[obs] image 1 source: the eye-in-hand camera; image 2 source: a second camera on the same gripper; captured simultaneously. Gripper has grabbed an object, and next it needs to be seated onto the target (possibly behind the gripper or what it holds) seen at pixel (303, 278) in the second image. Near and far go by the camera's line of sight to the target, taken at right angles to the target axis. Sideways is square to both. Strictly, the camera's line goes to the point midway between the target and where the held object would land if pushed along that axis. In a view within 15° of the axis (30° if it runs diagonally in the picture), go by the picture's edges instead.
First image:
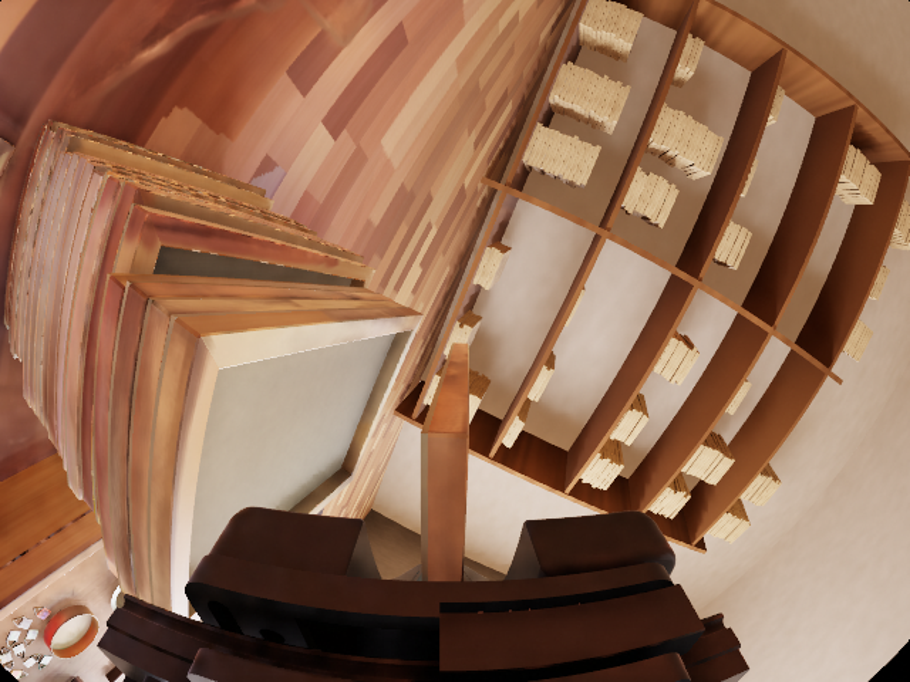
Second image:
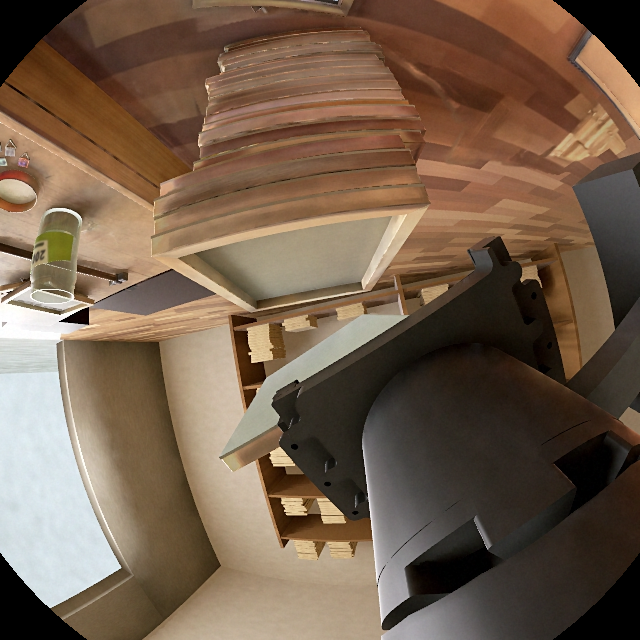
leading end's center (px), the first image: [442, 494]
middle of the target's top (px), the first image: [316, 449]
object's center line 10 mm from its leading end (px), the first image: [458, 495]
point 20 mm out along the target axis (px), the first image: [345, 466]
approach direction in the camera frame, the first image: [-0.89, -0.43, 0.14]
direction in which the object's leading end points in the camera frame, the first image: [-1.00, -0.03, 0.03]
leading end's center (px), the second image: [317, 360]
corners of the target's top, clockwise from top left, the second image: [149, 256], [433, 201], [371, 290], [250, 312]
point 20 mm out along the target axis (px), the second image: [307, 299]
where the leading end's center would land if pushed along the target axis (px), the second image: [304, 285]
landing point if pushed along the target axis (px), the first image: [337, 437]

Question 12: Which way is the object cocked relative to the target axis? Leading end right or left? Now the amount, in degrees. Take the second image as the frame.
23 degrees left

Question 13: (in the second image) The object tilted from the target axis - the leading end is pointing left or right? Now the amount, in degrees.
23 degrees left

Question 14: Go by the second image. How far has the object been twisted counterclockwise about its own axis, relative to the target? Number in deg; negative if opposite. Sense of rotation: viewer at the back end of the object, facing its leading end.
-1

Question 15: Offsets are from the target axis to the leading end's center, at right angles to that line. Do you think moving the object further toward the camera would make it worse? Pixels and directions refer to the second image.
No

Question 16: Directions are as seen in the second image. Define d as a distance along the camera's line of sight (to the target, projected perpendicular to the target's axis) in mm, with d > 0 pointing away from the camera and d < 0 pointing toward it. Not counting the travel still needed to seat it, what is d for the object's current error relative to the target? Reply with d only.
26.8

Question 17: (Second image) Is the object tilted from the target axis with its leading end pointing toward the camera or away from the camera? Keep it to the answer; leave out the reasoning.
toward

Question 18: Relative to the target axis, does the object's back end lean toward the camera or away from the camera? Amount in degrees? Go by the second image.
9 degrees away

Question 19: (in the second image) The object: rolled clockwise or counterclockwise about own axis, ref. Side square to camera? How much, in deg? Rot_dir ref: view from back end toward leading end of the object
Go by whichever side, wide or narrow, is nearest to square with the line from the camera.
3 degrees counterclockwise

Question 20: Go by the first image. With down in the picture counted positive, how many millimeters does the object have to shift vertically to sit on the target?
12.9 mm
